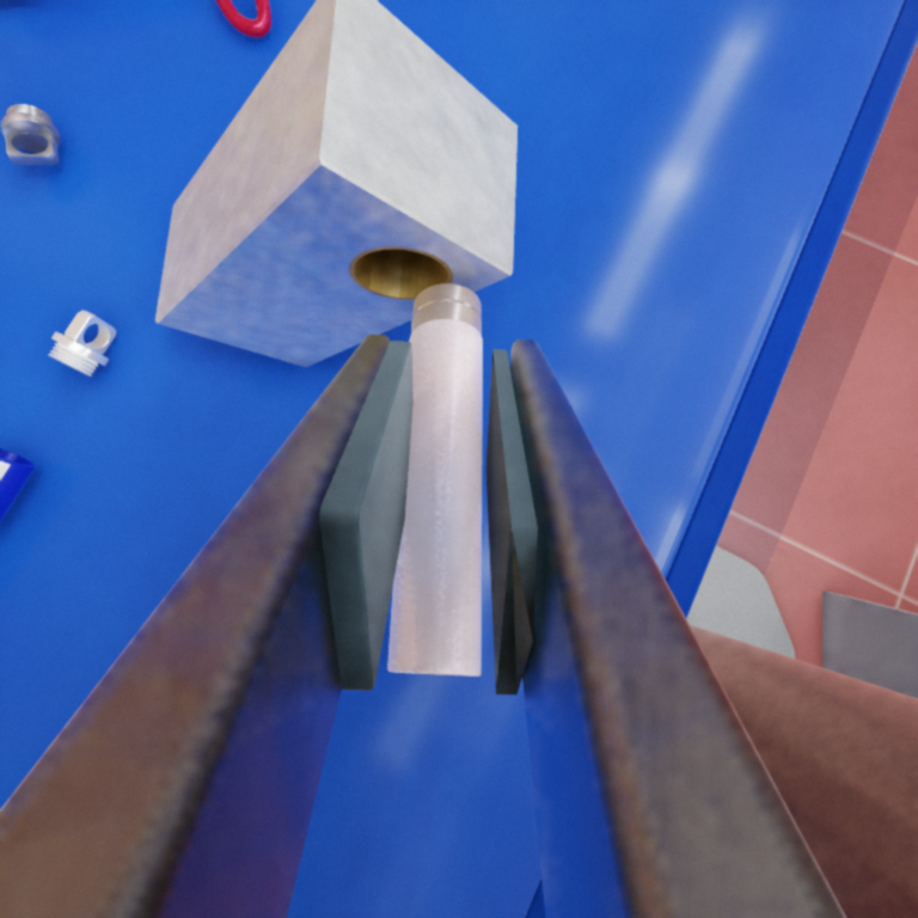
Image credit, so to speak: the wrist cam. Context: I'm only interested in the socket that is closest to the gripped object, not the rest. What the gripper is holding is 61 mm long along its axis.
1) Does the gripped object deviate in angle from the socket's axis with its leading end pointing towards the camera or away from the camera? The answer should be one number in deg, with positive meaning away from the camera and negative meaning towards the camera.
13
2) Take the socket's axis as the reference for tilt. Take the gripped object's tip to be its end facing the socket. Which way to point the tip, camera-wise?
Toward the camera.
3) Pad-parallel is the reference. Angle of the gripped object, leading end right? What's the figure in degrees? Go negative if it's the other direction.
1
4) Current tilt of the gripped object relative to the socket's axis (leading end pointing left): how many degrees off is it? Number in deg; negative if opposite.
-1
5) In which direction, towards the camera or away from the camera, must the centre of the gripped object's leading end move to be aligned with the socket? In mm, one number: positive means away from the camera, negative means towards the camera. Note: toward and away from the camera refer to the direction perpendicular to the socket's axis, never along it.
-2
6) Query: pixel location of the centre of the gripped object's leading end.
[447, 300]
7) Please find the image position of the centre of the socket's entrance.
[401, 275]
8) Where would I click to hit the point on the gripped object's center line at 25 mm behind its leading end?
[439, 427]
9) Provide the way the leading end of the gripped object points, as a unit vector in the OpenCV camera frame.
[0.04, -0.92, 0.39]
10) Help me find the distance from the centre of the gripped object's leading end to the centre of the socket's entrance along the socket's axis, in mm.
3
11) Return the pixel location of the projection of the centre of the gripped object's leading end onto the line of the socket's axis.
[400, 290]
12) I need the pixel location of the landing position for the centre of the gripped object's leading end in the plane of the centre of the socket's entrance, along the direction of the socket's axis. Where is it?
[448, 286]
